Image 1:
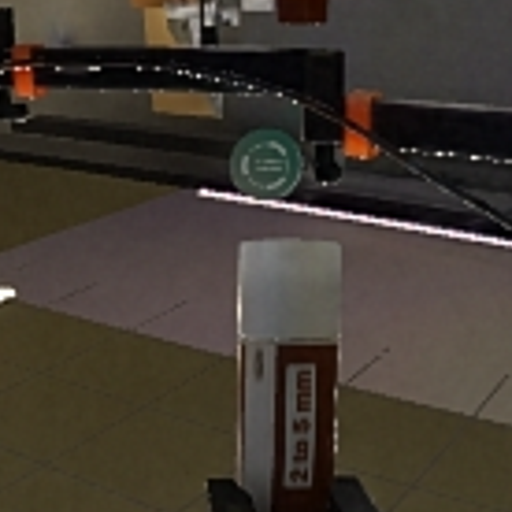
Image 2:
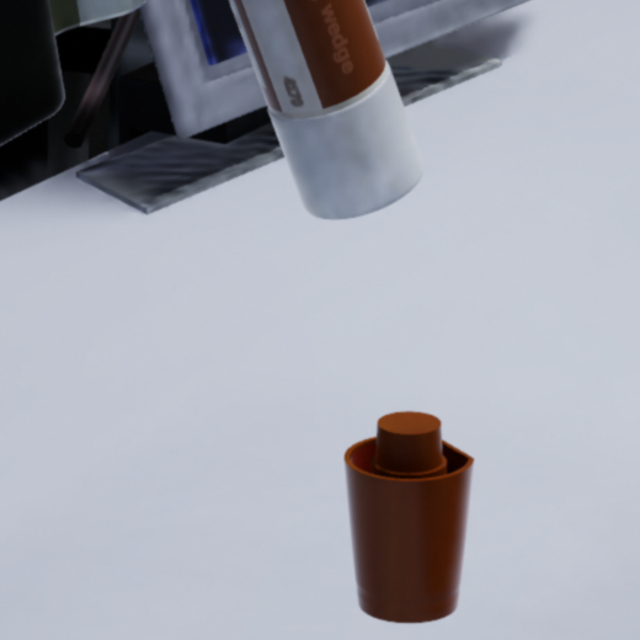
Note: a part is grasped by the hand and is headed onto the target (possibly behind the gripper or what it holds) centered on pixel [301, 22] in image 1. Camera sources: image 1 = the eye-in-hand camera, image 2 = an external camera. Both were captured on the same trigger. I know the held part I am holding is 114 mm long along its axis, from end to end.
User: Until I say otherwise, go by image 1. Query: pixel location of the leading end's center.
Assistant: [290, 243]
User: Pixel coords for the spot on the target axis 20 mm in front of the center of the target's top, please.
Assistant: [302, 134]
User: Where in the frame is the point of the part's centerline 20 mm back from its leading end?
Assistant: [288, 358]
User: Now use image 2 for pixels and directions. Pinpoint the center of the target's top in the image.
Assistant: [409, 422]
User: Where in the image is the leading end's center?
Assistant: [363, 185]
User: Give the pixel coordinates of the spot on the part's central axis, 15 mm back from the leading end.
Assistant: [330, 94]
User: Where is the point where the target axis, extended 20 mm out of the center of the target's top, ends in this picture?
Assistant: [409, 290]
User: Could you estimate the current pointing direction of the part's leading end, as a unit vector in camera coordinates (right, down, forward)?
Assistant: [0.32, 0.84, 0.44]
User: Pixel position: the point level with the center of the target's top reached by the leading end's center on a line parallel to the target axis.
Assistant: [363, 438]
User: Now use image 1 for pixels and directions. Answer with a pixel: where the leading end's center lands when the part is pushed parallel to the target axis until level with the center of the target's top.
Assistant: [289, 26]
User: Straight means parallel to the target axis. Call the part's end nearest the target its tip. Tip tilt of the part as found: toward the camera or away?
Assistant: As found, the tip is tilted 20.7° away from the camera.
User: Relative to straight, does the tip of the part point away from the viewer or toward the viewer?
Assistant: away
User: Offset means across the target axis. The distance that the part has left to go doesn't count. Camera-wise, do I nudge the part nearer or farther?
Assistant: farther
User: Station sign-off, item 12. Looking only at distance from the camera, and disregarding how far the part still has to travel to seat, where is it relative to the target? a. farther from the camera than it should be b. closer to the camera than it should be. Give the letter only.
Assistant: b
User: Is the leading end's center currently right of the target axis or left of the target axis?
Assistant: left
